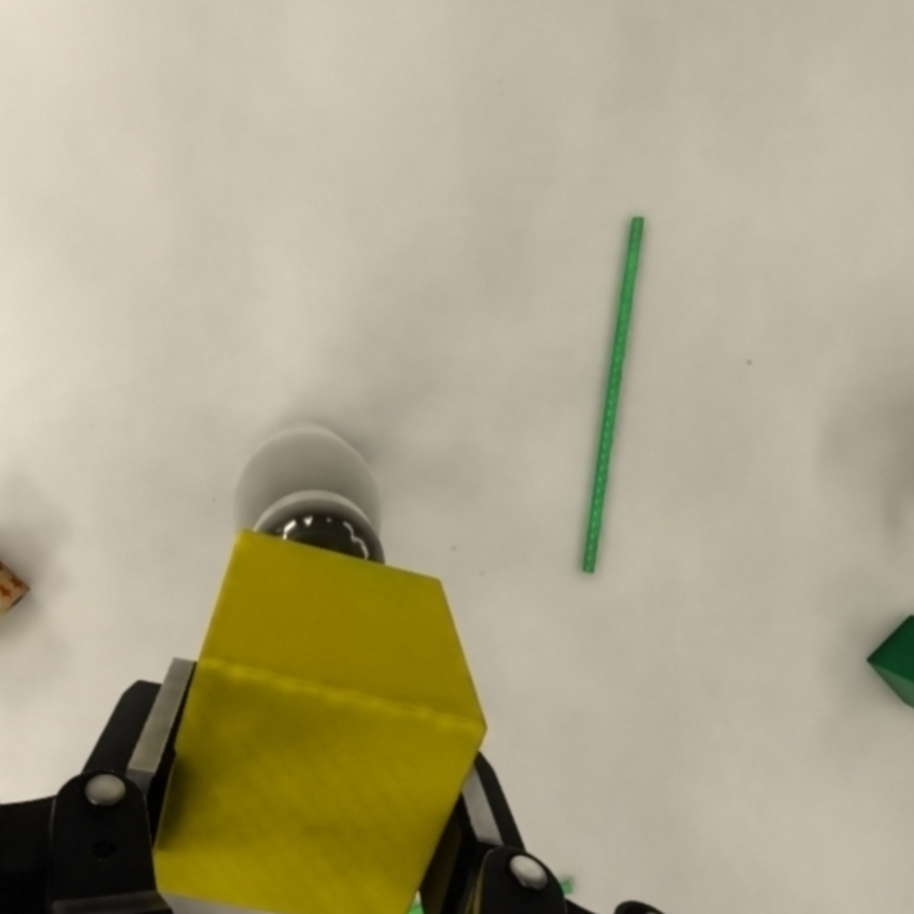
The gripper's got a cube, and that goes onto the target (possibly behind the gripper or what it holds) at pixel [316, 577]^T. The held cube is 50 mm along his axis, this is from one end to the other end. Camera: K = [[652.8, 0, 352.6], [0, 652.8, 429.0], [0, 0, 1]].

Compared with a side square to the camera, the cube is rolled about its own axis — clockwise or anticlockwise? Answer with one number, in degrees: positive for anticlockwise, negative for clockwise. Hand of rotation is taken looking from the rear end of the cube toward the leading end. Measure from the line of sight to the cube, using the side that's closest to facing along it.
-14

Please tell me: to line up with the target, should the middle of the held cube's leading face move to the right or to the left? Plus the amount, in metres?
Right, 0.0023 m

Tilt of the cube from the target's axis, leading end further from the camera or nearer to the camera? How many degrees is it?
Nearer, 13 degrees

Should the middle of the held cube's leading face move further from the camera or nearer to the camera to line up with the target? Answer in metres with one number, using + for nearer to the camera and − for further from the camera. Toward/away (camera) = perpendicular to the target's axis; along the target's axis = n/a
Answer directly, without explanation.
0.0067

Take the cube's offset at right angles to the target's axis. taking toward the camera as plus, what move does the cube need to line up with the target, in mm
+6.7 mm

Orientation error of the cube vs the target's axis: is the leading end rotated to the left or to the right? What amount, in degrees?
Right, 5 degrees

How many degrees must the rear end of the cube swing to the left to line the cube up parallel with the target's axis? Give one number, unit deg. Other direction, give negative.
-5
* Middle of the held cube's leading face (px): (314, 639)
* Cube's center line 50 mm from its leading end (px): (307, 810)
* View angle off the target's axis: 16 degrees
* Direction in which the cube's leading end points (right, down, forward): [-0.03, -0.28, 0.96]
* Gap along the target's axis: 0.0301 m
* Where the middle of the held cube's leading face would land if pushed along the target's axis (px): (310, 601)
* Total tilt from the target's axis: 14 degrees
